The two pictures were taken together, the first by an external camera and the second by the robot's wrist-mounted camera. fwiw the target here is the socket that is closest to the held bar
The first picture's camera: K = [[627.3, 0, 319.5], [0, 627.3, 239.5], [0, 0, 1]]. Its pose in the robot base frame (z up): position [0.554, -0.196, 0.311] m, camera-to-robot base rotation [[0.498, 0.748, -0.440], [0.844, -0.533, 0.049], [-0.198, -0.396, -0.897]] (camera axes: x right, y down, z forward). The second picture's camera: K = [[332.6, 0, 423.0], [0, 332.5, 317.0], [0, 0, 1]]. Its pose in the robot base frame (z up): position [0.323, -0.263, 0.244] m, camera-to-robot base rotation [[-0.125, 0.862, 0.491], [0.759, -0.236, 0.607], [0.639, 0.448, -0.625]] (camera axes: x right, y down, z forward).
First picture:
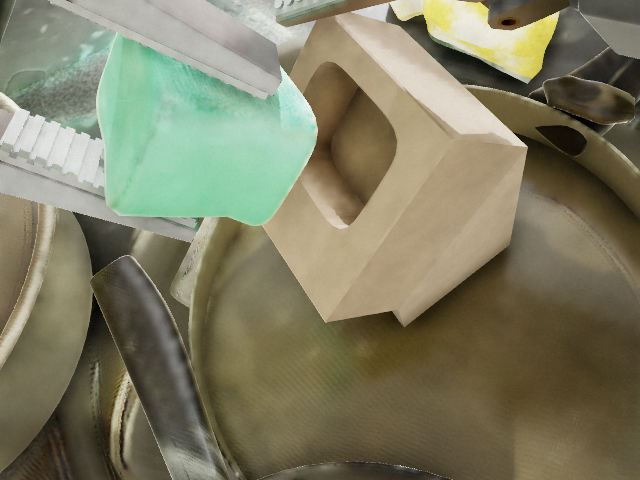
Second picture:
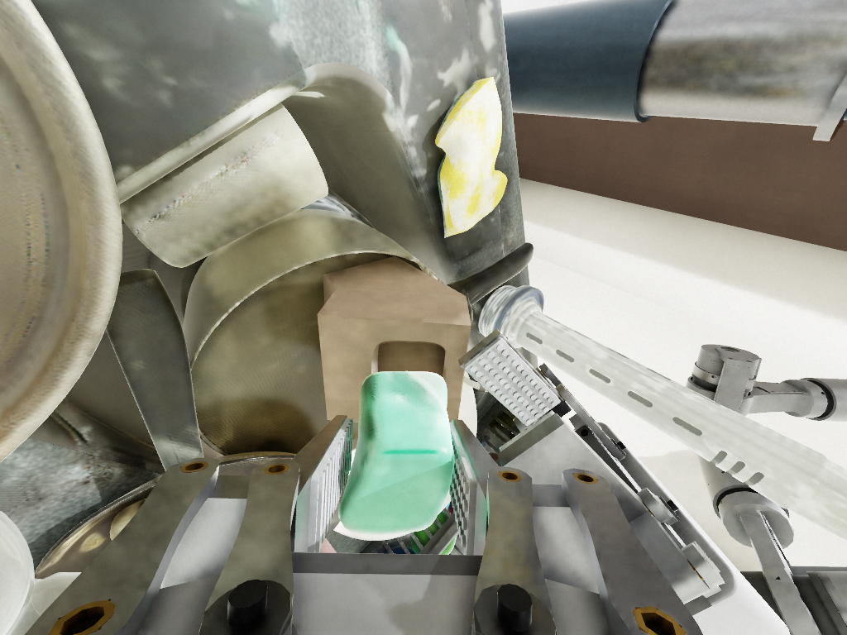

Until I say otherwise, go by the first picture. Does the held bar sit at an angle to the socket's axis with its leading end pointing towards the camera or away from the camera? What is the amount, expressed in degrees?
1° towards
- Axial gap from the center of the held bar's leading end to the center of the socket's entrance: 29 mm
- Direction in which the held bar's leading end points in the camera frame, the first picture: [0.75, 0.04, 0.66]
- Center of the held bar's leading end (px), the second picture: (402, 413)
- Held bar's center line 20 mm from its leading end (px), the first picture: (199, 124)
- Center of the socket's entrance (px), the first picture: (333, 144)
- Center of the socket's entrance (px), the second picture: (407, 377)
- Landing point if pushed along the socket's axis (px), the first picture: (331, 141)
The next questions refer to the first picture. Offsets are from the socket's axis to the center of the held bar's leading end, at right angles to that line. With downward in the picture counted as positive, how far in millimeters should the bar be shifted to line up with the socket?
+1 mm
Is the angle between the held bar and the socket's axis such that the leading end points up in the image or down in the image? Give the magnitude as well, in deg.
5° down
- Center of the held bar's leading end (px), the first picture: (258, 135)
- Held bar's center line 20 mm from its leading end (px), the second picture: (400, 445)
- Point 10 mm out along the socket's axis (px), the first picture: (310, 142)
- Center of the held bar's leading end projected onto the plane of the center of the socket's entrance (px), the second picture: (407, 375)
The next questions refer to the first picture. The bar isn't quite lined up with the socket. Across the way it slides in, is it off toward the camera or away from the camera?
away
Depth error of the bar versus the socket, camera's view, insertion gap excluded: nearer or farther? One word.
farther
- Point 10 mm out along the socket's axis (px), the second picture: (406, 389)
